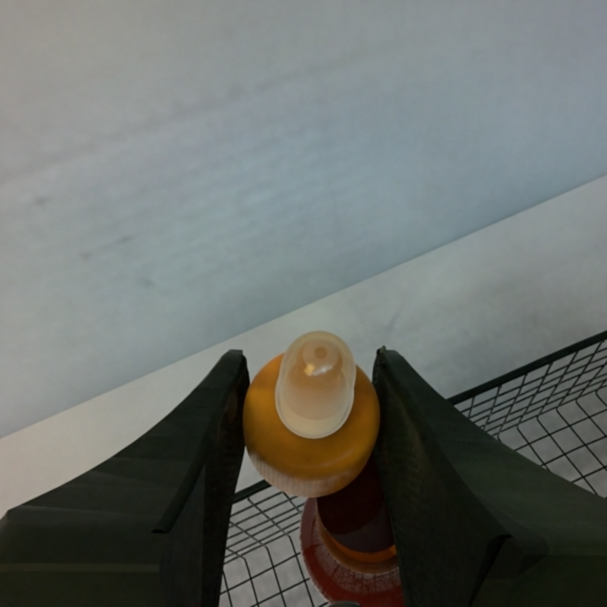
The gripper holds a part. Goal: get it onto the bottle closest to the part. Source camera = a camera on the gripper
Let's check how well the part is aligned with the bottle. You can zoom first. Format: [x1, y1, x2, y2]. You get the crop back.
[150, 230, 510, 590]
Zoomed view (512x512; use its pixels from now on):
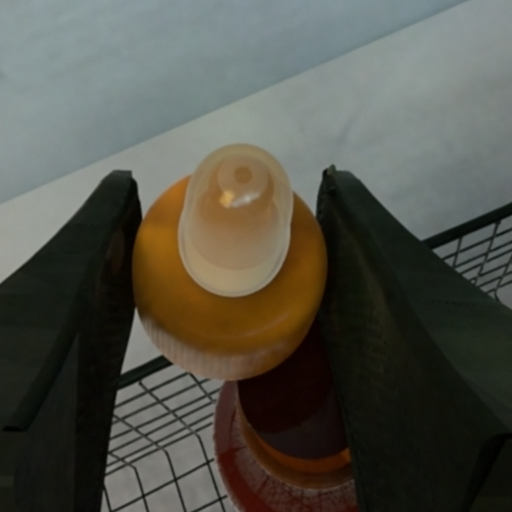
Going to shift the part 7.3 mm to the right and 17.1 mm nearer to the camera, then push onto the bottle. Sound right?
Not yet. Tilt the part's upper end 9° to the left and 9° further from the camera, pivoting on its lower end. Then make that move, and slide it straight on.
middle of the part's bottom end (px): (226, 282)
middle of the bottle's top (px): (305, 380)
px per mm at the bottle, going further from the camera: 6.0
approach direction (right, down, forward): [0.18, 0.60, 0.78]
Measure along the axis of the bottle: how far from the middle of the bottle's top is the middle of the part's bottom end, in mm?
Can't tell exactly when looking along the axis: about 8 to 21 mm. A look from the side would help.
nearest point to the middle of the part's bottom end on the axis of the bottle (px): (300, 360)
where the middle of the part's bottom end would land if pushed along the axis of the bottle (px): (236, 306)
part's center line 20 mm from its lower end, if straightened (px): (204, 232)
